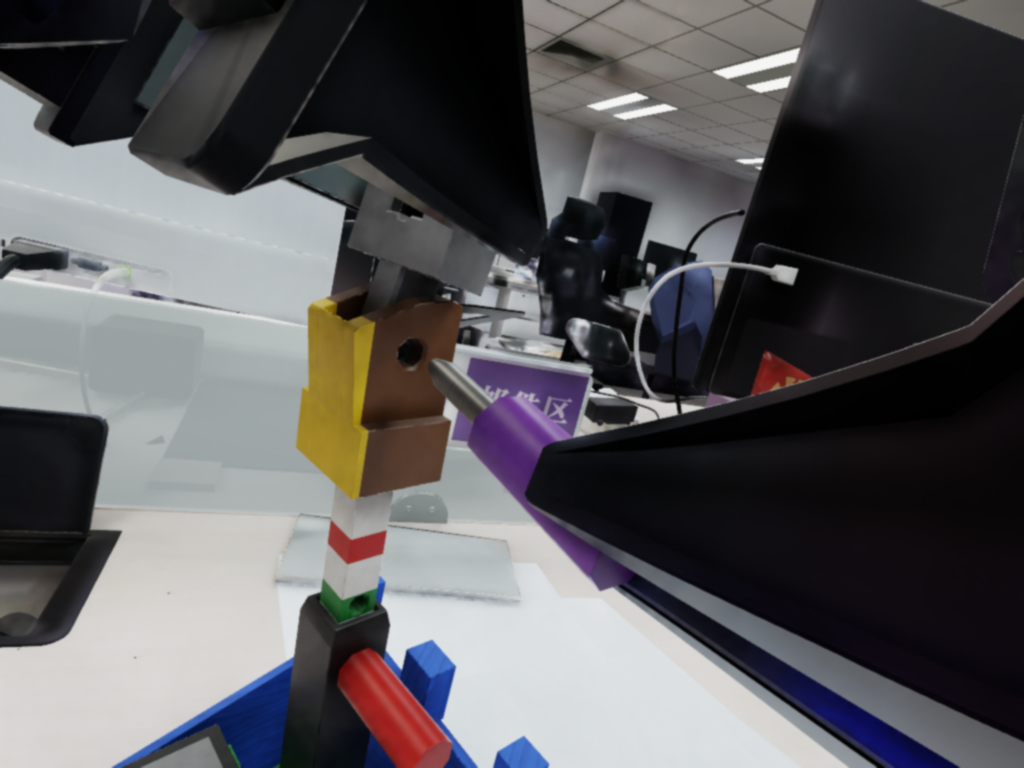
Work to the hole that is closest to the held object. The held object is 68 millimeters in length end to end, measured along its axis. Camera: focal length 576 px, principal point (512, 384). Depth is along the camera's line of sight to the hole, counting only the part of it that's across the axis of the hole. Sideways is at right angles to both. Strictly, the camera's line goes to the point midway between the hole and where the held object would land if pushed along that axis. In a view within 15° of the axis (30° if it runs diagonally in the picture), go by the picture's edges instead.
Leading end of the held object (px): (434, 364)
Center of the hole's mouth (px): (412, 353)
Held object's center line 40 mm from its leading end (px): (528, 455)
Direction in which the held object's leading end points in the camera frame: [-0.55, -0.46, 0.70]
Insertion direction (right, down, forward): [-0.68, -0.34, 0.65]
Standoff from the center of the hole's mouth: 10.1 mm
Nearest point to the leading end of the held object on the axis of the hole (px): (435, 366)
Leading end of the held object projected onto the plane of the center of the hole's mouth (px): (410, 352)
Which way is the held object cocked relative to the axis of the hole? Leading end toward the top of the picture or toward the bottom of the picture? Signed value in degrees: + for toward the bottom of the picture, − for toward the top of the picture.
-10
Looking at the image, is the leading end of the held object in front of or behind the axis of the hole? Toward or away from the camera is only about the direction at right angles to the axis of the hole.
In front
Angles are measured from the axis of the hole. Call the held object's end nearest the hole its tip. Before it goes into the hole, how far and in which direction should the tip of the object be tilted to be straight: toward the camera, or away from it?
4° toward the camera
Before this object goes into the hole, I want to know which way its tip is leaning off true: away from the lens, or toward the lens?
Away from the lens
